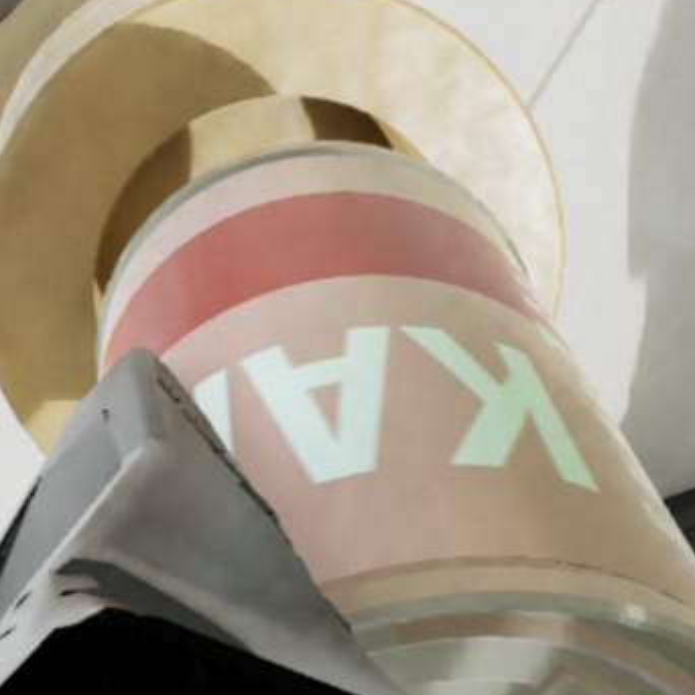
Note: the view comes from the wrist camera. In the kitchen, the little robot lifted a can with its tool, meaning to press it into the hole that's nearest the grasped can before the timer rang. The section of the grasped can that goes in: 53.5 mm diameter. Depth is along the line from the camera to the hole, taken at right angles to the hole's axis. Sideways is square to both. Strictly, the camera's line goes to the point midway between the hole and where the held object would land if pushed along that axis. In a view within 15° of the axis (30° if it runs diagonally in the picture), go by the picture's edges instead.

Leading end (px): (319, 351)
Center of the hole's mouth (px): (286, 287)
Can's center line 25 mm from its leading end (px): (344, 460)
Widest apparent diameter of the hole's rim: 377 px
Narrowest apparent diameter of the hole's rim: 356 px
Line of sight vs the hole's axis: 20 degrees
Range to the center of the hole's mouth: 18.3 cm
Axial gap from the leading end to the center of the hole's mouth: 33 mm
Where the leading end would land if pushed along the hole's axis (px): (274, 275)

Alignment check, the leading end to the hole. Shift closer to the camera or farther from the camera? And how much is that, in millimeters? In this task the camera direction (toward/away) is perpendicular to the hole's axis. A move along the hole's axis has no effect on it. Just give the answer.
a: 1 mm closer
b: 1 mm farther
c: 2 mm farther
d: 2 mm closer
c

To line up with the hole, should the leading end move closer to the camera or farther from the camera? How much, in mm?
2 mm farther

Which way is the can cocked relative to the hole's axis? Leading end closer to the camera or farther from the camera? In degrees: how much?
3 degrees closer

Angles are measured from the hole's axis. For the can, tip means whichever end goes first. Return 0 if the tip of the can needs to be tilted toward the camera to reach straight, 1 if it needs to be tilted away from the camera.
1

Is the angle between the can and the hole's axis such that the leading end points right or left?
Right

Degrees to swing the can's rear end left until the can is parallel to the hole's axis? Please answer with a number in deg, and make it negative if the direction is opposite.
-8
